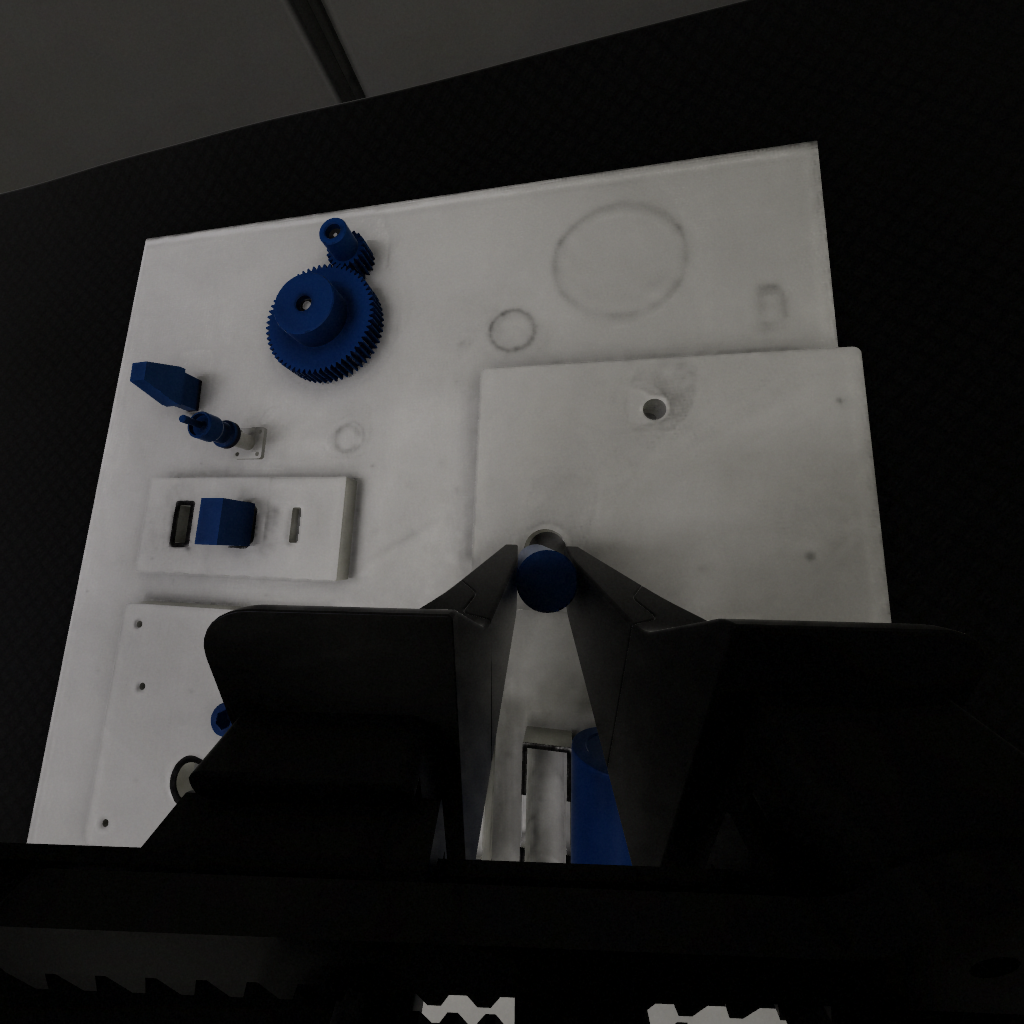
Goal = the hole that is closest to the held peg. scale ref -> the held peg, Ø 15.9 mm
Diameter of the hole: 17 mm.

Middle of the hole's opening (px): (545, 550)
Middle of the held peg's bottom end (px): (535, 564)
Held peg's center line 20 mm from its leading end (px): (539, 569)
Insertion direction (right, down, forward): [0.16, 0.13, 0.98]
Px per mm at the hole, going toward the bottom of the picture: 2.5
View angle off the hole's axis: 4°
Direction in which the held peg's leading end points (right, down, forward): [0.01, 0.06, 1.00]
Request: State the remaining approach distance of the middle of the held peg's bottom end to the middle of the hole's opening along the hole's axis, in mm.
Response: Unclear from nearly end-on: about 0 to 5 mm. A side view would settle it.
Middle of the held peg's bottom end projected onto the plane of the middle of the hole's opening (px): (536, 564)
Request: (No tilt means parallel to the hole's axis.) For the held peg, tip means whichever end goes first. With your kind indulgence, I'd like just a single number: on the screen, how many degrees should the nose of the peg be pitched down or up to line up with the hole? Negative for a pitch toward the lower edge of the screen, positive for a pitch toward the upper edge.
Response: -4°
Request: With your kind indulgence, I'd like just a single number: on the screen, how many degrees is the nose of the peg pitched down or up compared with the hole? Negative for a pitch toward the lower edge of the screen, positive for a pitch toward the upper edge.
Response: +4°
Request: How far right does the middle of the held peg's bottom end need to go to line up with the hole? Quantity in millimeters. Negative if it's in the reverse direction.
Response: 4
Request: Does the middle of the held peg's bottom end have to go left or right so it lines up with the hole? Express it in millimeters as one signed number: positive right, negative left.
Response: 4
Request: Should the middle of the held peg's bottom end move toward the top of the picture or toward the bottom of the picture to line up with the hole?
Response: Up
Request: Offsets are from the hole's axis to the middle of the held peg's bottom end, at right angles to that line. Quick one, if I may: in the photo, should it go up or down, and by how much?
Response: Up, 6 mm
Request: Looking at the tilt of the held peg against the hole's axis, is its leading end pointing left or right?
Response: Left
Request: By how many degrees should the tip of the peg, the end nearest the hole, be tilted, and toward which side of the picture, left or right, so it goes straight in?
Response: 8° to the right
